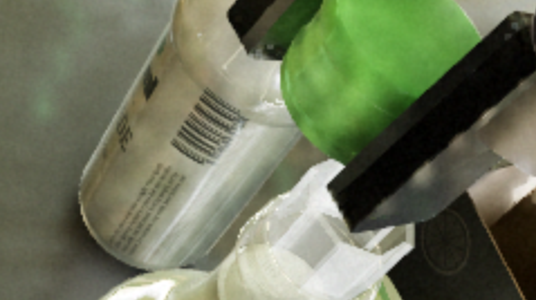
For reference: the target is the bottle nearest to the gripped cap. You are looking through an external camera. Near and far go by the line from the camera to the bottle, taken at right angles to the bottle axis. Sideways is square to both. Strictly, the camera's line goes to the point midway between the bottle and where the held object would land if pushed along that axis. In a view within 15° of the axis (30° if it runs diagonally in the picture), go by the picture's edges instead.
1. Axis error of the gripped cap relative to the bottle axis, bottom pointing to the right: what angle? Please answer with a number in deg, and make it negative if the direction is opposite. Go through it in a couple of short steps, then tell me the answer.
Bottom at (354, 106)
10 mm back along its center line: (389, 64)
If it were straight, that would be at (389, 64)
The difference has a component of 0.1 px to the left
At about 7.15 px/mm, that's 0.1 / 7.15 = 0.0 mm
Its top leans asin(0.0 / 10) = 0° that way
=> 0
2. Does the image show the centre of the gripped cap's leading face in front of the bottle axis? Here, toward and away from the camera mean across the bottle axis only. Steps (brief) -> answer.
Bottom at (354, 106), bottle at (363, 207)
Gap along the axis ≈ 12.7 mm
Pushed straight on, it lands at (314, 154)
Its miss has a component of 7.2 px away from the viewer
Scale that way ≈ 4.35 px/mm
Offset = 7.2 / 4.35 = 1.7 mm
=> no
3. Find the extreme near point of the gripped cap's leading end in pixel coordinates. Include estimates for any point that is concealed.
(314, 147)
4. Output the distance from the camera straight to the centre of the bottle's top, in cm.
15.9 cm
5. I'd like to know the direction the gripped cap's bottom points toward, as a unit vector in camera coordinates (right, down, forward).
[-0.53, 0.48, 0.70]
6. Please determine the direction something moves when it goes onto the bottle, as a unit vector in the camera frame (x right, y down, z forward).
[-0.54, 0.48, 0.70]
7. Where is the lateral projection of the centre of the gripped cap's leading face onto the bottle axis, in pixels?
(406, 162)
